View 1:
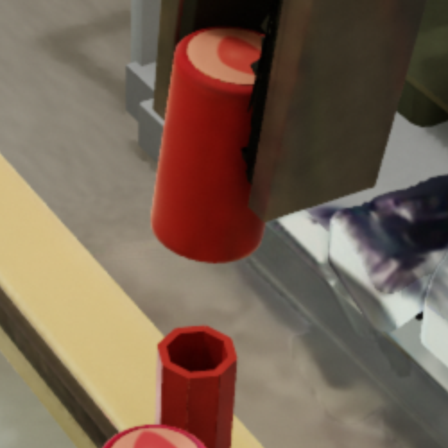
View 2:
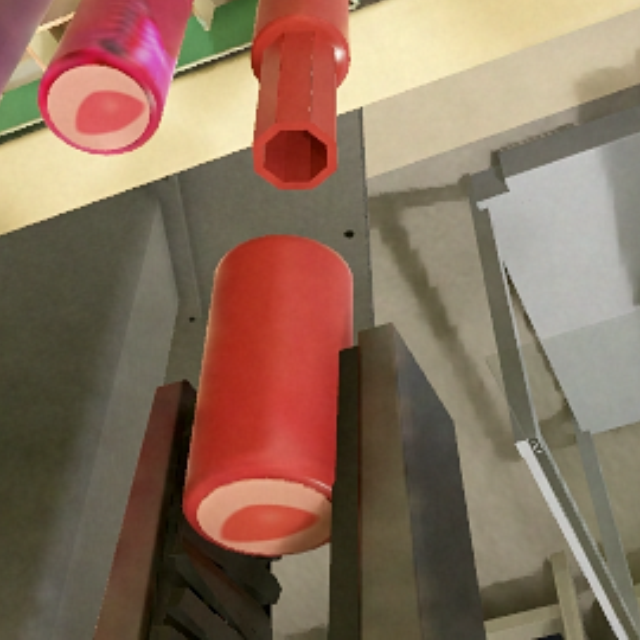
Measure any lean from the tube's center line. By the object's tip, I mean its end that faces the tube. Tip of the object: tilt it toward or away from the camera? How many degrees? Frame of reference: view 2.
Away, 5.8°
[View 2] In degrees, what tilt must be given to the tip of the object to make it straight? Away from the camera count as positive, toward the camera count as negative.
+5.8°
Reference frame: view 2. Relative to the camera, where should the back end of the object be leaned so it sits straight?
Toward the camera
